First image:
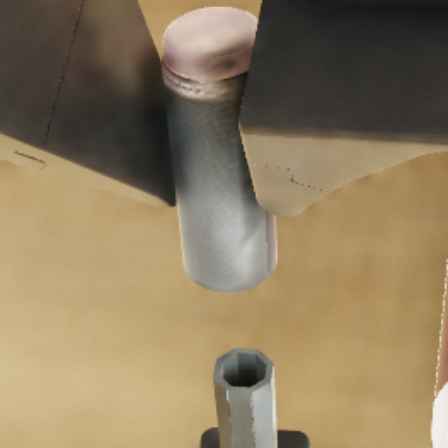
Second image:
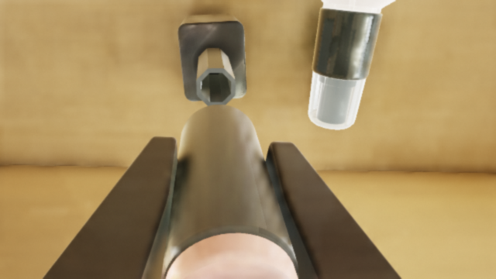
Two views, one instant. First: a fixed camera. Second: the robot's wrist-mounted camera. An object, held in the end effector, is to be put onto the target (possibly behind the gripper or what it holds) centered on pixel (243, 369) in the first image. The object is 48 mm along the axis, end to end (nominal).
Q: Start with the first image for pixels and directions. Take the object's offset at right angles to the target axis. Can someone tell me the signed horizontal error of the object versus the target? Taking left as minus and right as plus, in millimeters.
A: -1 mm

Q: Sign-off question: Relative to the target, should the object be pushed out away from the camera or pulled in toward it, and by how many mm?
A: Out away from the camera, 3 mm
